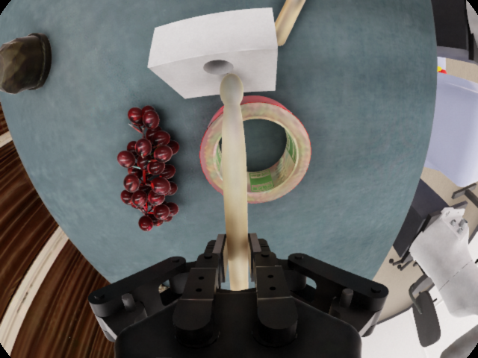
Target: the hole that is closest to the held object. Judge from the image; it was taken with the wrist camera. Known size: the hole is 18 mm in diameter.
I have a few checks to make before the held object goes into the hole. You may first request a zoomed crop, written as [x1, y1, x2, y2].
[180, 50, 290, 160]
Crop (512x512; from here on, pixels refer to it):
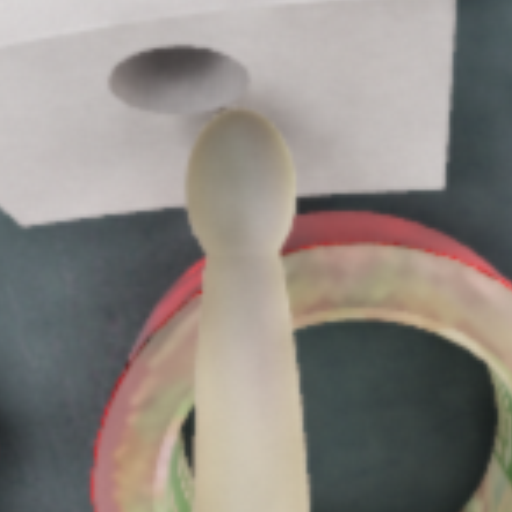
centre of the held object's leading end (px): (238, 108)
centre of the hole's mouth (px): (178, 82)
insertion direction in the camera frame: [-0.02, -1.00, -0.02]

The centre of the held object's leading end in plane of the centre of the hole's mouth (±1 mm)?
yes
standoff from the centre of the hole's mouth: 0 mm
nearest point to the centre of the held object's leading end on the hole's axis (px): (178, 84)
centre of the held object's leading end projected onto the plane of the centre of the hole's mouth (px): (238, 106)

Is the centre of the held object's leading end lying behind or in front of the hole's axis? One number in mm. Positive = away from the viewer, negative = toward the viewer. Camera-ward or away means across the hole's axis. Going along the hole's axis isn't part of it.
7

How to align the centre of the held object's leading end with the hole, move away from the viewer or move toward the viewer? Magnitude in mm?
toward, 7 mm

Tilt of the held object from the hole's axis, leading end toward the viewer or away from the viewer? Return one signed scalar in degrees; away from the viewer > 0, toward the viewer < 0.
-15.4

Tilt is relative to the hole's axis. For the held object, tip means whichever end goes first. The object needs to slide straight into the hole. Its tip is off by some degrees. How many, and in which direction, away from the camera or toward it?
15.4 degrees, toward the camera.

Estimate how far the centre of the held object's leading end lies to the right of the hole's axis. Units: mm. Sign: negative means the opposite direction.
8

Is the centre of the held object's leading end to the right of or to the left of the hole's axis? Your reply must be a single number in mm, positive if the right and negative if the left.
8

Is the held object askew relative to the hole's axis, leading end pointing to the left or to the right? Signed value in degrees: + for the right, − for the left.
-1.5
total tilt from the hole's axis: 15.5°
